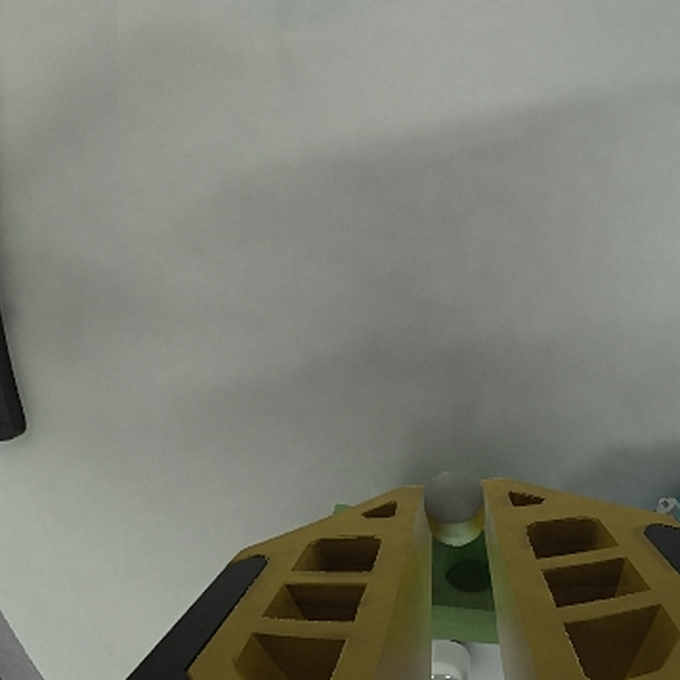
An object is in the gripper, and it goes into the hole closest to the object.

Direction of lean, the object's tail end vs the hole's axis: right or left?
left
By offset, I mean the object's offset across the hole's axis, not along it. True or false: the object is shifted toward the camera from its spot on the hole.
False
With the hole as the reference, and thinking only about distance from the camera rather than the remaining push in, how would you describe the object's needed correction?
Closer to the camera
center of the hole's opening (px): (471, 565)
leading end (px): (458, 537)
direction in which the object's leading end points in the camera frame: [0.11, 0.76, 0.64]
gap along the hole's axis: 9.1 mm
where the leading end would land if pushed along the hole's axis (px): (459, 554)
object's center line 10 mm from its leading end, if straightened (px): (458, 515)
